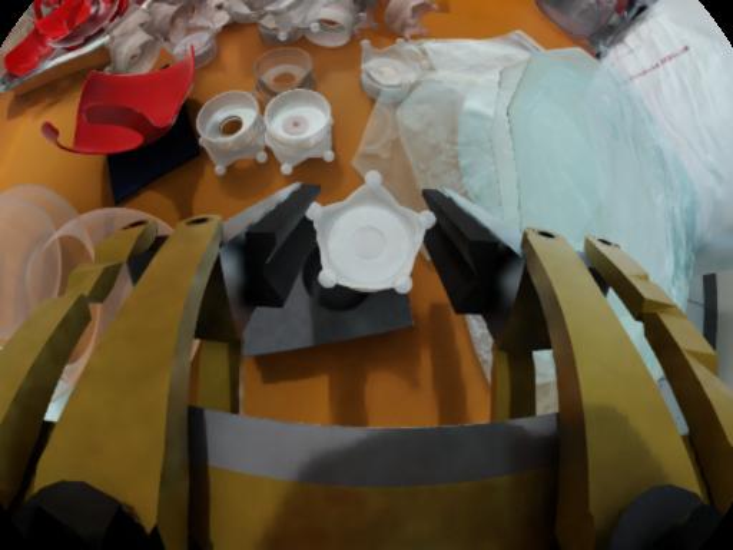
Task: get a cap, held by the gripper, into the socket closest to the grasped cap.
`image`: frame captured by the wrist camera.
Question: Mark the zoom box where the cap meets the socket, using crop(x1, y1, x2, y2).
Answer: crop(290, 140, 530, 380)
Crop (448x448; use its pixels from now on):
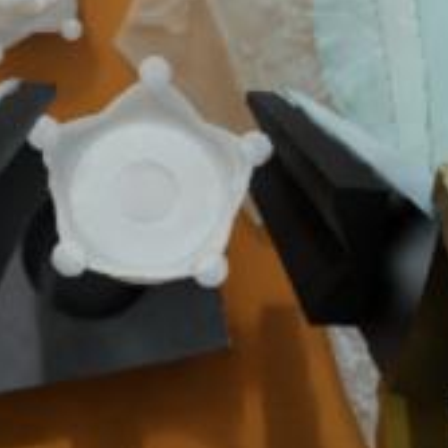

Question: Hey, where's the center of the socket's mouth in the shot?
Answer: [94, 247]

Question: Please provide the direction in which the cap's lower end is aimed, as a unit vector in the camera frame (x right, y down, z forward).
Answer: [-0.01, 0.21, 0.98]

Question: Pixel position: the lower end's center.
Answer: [145, 210]

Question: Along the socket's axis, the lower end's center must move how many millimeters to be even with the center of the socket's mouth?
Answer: Hard to tell from nearly end-on: probably 0 to 14 mm. A side view would help.

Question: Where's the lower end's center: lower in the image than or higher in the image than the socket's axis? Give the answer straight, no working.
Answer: higher

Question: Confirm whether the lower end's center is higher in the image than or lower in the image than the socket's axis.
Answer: higher

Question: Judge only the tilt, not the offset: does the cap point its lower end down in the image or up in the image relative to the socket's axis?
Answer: down

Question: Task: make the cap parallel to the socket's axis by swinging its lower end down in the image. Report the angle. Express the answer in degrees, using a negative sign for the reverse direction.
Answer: -5

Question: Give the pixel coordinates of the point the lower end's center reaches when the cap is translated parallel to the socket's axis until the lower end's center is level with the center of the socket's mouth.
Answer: [138, 217]

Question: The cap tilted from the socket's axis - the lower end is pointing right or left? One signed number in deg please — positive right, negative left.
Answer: 9

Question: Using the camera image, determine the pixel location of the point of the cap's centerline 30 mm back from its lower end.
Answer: [147, 169]
